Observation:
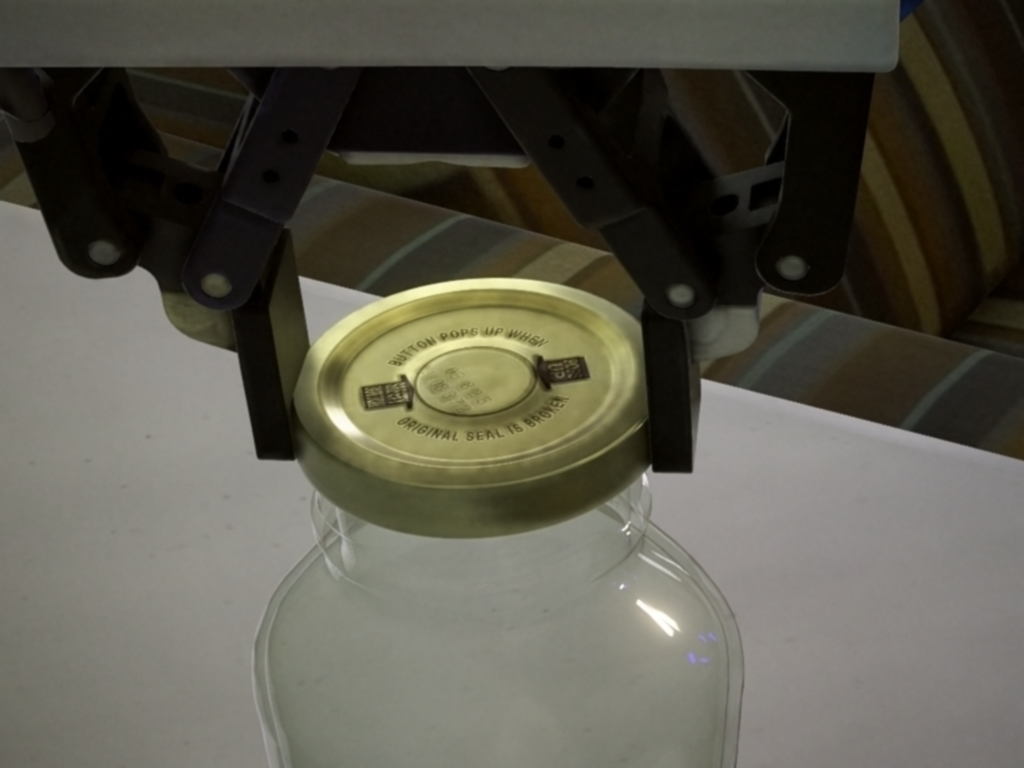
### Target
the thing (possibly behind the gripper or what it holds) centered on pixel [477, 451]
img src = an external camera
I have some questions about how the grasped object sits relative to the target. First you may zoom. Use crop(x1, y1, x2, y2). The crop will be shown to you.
crop(180, 110, 780, 710)
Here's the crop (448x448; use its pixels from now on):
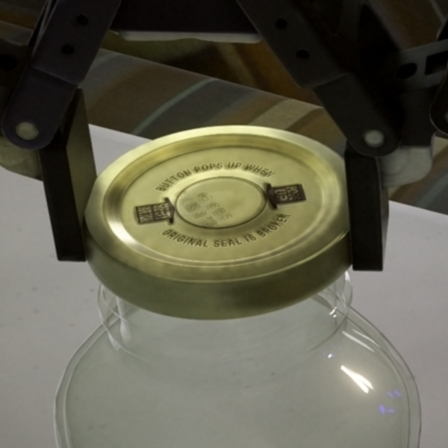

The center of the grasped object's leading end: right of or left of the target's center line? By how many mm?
Right, 1 mm

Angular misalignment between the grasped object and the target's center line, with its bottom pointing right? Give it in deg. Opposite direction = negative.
1.0

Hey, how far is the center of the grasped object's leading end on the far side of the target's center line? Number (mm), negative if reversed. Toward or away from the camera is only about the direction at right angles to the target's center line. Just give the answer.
0

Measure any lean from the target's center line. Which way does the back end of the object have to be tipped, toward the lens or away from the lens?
Away from the lens

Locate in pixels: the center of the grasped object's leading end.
(224, 236)

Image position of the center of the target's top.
(222, 255)

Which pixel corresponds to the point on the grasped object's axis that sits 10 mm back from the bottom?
(221, 201)

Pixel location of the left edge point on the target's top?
(100, 263)

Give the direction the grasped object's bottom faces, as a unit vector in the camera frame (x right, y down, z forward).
[0.07, 0.82, 0.56]

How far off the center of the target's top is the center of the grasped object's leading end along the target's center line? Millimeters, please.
5 mm

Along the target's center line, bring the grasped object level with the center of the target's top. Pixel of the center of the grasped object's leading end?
(225, 255)
